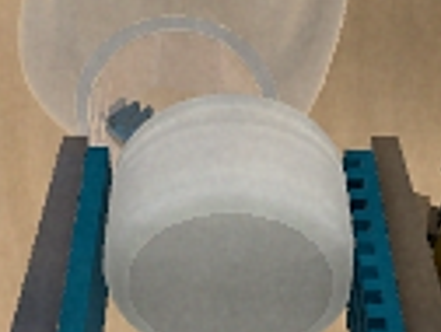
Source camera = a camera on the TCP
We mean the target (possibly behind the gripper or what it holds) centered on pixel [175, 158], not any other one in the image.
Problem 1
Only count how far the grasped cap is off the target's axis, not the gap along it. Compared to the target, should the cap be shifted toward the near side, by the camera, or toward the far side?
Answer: Toward the far side, 1.0 mm.
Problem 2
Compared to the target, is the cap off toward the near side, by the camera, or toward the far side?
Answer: Toward the near side, 1.0 mm.
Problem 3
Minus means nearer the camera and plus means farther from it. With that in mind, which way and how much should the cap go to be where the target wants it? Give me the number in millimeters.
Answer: +1.0 mm
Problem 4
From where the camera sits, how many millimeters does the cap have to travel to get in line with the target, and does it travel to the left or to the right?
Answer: 7.8 mm, to the left
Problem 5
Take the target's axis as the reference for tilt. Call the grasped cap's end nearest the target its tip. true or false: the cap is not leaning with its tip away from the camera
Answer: true
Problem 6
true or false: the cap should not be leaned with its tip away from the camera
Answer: false
